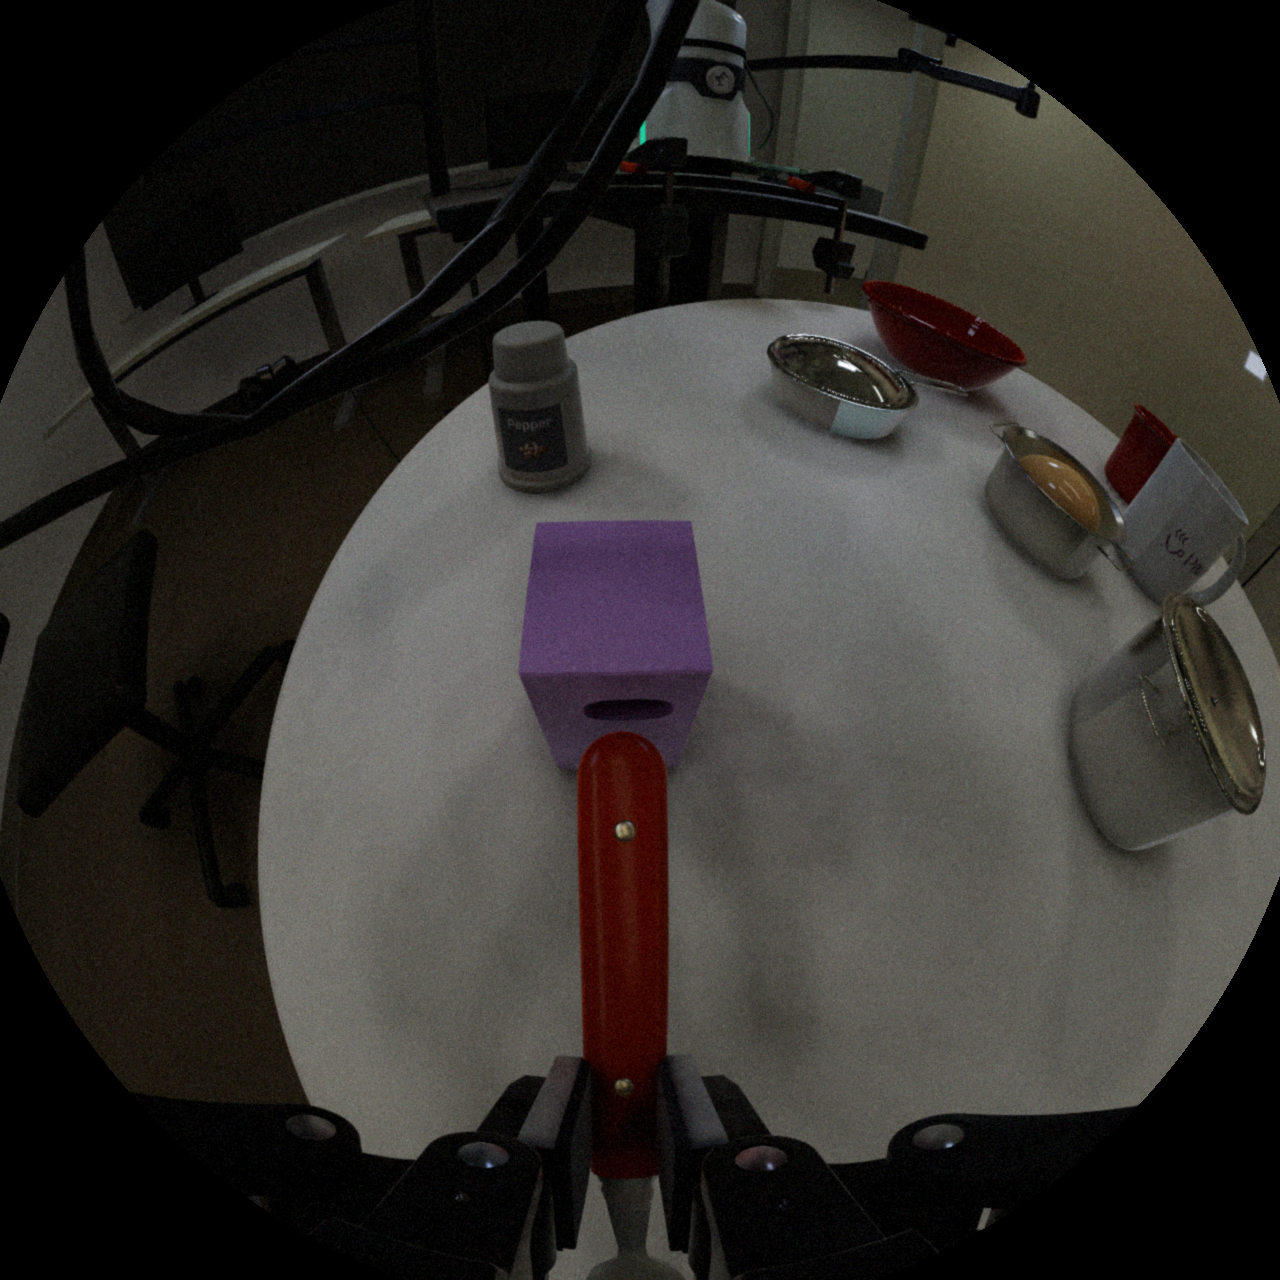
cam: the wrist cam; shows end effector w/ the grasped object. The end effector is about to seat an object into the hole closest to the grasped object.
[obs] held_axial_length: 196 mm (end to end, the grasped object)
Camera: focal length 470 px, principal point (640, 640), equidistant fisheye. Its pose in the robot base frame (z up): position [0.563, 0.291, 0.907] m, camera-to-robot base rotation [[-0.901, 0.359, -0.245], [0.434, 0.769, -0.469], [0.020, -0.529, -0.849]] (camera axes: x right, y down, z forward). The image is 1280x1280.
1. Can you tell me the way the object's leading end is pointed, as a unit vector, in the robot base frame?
[-0.41, -0.91, 0.07]

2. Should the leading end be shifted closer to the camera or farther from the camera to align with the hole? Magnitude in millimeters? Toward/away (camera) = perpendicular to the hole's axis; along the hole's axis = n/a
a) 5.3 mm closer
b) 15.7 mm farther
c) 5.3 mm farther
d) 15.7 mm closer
c

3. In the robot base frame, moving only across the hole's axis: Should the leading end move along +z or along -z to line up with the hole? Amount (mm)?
5.3 mm -z

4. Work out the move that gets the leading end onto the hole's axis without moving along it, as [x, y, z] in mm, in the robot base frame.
[-1.5, 0.6, -5.3]

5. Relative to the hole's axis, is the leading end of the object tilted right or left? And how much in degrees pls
1° right

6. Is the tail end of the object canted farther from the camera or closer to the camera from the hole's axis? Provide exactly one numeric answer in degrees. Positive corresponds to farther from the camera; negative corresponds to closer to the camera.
4

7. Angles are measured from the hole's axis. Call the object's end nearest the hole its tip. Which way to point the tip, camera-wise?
Away from the camera.
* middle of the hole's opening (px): (628, 710)
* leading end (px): (621, 732)
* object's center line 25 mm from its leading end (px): (624, 859)
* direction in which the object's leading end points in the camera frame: [-0.03, -0.88, 0.47]
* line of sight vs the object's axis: 73°
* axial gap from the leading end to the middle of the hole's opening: 7.1 mm
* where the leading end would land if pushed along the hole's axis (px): (620, 700)
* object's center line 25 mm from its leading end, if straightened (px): (625, 858)
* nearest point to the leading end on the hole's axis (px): (629, 741)
